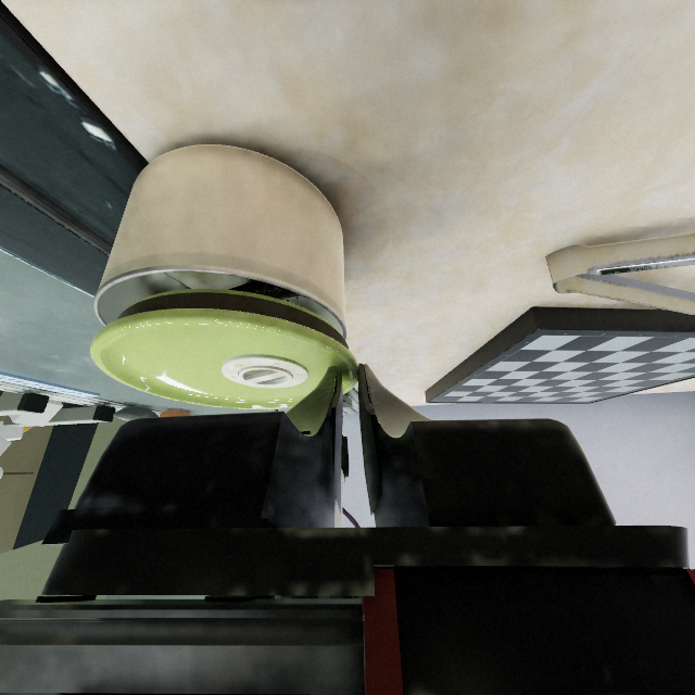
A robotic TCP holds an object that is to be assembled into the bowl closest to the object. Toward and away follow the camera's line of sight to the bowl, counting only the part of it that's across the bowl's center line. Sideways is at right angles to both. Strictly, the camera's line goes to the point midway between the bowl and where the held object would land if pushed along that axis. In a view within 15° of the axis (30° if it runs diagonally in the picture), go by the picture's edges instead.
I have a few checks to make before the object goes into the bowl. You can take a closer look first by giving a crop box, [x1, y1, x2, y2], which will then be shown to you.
[0, 110, 420, 530]
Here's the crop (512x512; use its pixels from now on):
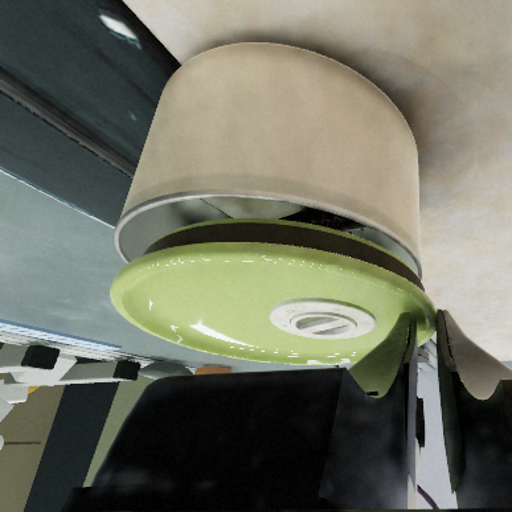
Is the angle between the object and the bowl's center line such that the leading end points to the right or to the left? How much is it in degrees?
0°
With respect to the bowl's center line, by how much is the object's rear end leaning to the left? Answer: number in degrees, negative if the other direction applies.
0
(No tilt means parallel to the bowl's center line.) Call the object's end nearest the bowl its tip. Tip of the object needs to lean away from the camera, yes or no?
No
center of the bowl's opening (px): (287, 276)
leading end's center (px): (298, 294)
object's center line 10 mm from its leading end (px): (295, 316)
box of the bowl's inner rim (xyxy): [123, 196, 418, 316]
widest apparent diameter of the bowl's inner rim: 297 px
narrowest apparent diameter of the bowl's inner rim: 112 px
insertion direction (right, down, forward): [-0.01, -0.93, 0.37]
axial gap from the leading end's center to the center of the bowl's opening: 6.9 mm
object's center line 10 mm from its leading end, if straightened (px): (295, 316)
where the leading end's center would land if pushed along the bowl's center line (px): (300, 279)
